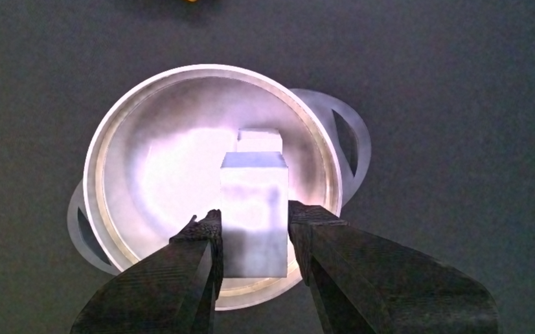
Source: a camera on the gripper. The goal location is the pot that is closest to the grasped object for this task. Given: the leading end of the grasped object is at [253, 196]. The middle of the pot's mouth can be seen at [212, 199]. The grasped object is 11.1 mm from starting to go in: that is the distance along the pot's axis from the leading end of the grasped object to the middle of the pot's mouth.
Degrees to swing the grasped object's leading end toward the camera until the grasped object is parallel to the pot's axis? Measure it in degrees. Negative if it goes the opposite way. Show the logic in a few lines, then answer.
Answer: If it were straight, the grasped object would be seen about 20° from end-on
It's seen about 15° from end-on
Its rear end leans 20 - 15 = 5° toward the camera, so its leading end points away from the camera
=> 5
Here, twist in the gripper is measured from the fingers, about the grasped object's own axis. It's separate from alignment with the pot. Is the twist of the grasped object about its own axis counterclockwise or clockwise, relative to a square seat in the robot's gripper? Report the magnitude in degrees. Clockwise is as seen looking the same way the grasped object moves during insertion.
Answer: Clockwise, 3°
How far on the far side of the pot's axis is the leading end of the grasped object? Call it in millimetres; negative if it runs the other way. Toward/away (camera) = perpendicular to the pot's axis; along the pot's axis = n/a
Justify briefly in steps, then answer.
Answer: Leading end at [253, 196], pot at [212, 199]
Gap along the axis ≈ 11.1 mm
Pushed straight in, it lands at [253, 188]
Its miss has a component of 16.3 px toward the camera
Scale that way ≈ 2.09 px/mm
Offset = 16.3 / 2.09 = 7.8 mm
=> -7.8
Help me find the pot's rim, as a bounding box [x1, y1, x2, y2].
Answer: [88, 69, 337, 306]
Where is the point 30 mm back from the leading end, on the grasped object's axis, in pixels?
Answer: [254, 219]
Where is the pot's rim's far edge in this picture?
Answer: [201, 306]
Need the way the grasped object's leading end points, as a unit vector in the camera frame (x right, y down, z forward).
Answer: [0.02, -0.23, 0.97]
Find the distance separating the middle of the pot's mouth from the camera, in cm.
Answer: 17.6 cm
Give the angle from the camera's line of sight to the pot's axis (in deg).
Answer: 21°
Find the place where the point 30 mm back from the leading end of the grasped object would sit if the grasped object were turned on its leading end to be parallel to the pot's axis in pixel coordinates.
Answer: [254, 225]
